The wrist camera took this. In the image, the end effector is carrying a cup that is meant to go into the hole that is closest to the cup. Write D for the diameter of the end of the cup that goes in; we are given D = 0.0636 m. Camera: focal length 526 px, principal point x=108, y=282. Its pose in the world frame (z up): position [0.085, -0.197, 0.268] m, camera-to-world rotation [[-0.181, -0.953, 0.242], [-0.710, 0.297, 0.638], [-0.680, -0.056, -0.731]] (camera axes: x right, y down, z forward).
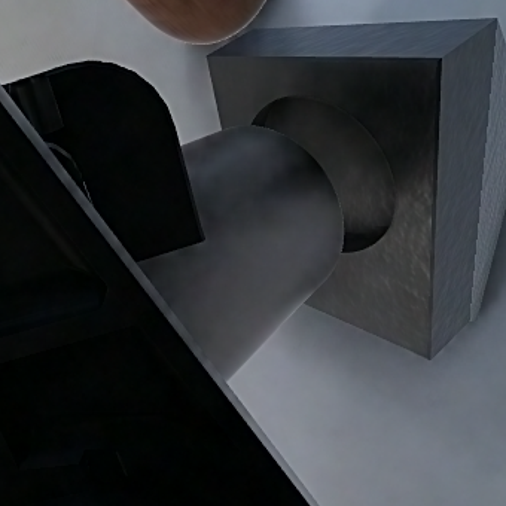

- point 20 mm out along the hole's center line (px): x=276, y=206
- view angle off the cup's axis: 44°
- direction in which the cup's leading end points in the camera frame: [0.75, -0.46, 0.47]
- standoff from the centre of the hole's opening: 30.0 mm
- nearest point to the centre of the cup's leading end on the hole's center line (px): x=257, y=220
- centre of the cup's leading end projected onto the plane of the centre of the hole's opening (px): x=317, y=170
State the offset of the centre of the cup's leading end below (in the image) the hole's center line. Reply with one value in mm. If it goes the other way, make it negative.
-1.3
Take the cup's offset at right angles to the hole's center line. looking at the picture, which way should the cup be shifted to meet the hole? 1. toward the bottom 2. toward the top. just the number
1
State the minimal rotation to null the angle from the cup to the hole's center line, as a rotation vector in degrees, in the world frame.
[-9, -4, -3]
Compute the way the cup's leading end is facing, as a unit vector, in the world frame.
[0.42, -0.37, -0.83]
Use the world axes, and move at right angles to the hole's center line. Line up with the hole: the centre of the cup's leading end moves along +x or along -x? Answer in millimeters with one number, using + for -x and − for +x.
0.9
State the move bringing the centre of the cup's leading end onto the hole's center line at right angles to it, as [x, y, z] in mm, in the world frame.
[-0.9, 3.6, -3.2]
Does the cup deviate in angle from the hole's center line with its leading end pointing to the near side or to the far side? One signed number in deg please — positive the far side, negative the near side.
10
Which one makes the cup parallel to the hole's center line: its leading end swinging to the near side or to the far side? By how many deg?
10° to the near side
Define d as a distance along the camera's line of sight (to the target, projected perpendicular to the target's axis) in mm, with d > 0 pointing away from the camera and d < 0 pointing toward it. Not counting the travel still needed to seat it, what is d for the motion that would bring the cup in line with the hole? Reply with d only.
4.8
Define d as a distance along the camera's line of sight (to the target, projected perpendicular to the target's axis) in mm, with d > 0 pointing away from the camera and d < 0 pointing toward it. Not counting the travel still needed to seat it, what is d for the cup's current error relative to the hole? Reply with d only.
-4.8
